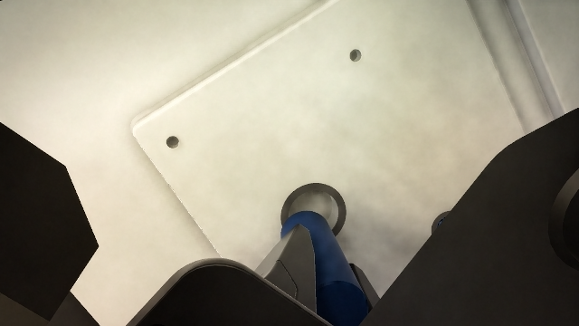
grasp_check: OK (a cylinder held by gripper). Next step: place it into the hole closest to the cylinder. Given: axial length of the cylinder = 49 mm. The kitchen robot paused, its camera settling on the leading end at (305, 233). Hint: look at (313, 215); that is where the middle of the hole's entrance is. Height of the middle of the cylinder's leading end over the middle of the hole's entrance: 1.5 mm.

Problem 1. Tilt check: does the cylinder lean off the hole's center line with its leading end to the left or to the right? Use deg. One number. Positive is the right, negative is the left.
4
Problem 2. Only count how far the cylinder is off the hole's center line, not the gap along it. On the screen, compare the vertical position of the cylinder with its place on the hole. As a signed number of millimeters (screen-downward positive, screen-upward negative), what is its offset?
+5.6 mm
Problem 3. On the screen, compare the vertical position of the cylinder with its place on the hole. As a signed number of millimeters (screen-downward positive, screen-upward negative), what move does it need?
-5.6 mm
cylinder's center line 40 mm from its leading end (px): (328, 294)
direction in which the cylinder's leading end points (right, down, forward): [-0.11, -0.25, 0.96]
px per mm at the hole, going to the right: 3.0
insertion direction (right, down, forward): [-0.19, -0.24, 0.95]
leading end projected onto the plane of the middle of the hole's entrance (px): (304, 232)
